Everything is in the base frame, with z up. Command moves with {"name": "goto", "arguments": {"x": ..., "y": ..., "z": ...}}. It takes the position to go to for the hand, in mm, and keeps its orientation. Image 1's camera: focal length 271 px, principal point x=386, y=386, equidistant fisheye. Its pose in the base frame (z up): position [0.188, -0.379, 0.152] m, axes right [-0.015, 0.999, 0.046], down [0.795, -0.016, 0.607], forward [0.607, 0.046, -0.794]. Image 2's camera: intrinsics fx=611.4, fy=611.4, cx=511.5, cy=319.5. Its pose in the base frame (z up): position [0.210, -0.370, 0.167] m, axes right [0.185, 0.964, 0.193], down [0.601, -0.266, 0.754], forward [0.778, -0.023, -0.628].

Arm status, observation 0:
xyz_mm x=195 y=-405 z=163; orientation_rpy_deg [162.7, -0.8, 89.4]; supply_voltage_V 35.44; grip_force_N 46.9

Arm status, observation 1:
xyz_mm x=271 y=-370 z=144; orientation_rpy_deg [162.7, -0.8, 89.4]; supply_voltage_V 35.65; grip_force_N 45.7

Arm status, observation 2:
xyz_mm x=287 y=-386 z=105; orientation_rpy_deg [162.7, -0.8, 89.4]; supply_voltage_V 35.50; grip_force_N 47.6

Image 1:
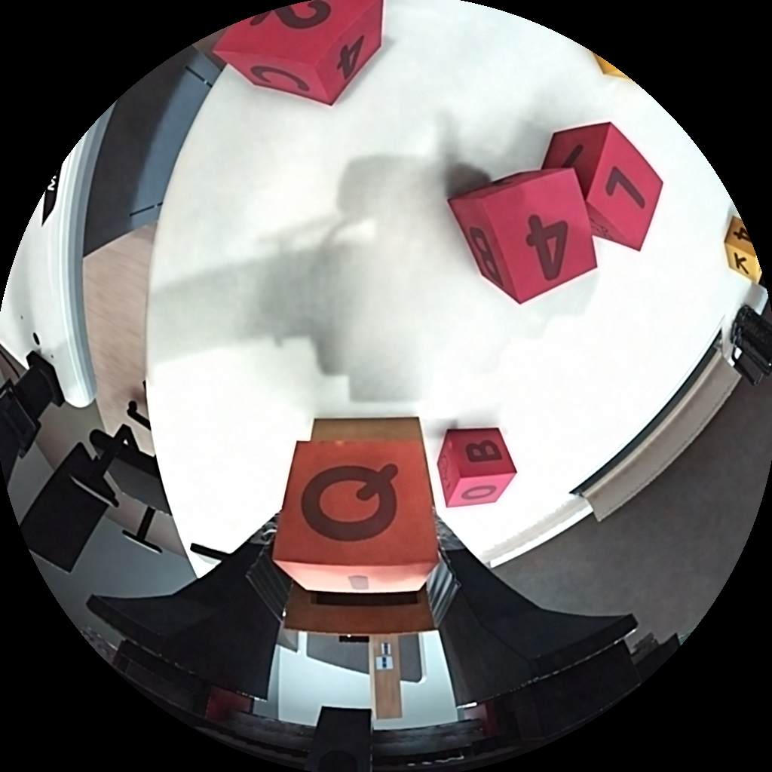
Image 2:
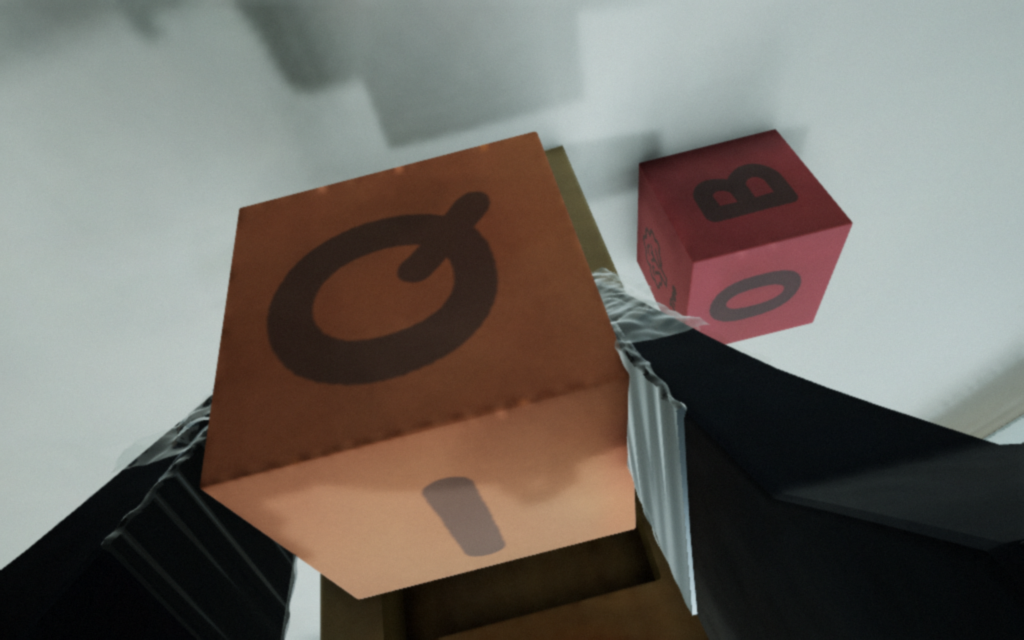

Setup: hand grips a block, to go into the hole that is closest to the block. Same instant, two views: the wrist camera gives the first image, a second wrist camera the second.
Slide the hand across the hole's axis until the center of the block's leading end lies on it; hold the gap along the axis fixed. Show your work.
Now at x=287 y=-386 z=105
Move by x=0 y=1 z=3
x: 287 + 0 = 287
y: -386 + 1 = -385
z: 105 + 3 = 108
Answer: {"name": "goto", "arguments": {"x": 287, "y": -385, "z": 108}}

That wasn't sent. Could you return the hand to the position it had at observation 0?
{"name": "goto", "arguments": {"x": 195, "y": -405, "z": 163}}
